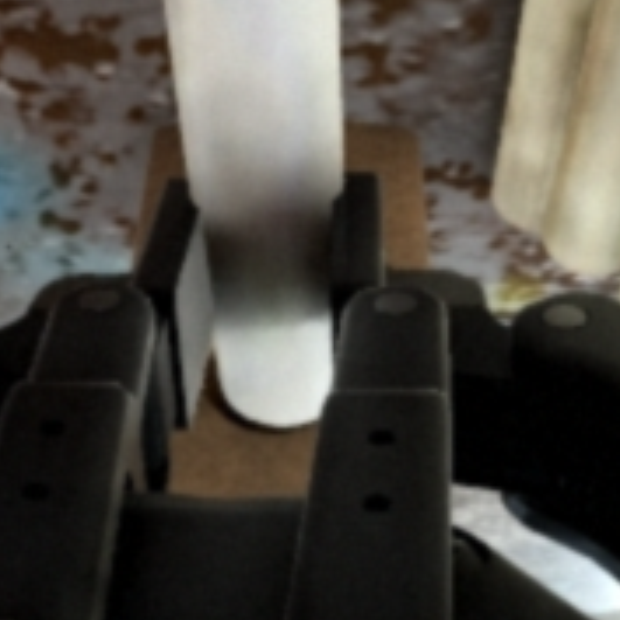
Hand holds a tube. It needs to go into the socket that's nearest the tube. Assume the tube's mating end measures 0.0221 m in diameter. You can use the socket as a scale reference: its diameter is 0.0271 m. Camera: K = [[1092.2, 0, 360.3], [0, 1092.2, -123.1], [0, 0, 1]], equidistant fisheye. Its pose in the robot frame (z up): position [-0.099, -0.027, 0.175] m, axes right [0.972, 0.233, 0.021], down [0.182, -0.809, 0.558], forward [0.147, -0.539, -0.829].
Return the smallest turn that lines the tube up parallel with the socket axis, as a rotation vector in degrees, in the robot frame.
[20, 5, -3]
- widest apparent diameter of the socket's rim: 151 px
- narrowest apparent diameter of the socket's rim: 138 px
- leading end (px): [285, 376]

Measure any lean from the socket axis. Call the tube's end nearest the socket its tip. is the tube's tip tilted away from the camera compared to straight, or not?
no

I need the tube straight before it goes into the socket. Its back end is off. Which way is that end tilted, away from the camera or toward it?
Away from the camera.

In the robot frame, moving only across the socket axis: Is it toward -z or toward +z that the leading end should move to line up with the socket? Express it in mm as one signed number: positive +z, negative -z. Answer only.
-5.0
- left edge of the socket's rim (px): [197, 367]

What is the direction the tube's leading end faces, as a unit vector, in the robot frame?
[0.24, -0.96, 0.14]

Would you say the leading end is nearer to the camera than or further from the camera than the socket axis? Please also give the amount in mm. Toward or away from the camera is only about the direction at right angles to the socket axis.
nearer, 5.4 mm

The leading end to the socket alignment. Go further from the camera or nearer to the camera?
further
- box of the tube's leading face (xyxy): [220, 329, 350, 427]
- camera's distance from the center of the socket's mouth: 20.2 cm

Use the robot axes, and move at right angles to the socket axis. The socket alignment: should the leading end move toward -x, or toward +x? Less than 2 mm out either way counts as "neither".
-x
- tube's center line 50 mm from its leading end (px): [264, 159]
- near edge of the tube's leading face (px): [290, 427]
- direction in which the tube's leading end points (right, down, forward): [0.02, 0.90, 0.43]
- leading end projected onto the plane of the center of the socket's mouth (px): [286, 389]
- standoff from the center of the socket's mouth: 7.8 mm

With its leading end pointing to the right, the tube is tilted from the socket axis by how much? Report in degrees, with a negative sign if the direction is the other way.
0
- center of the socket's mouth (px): [273, 362]
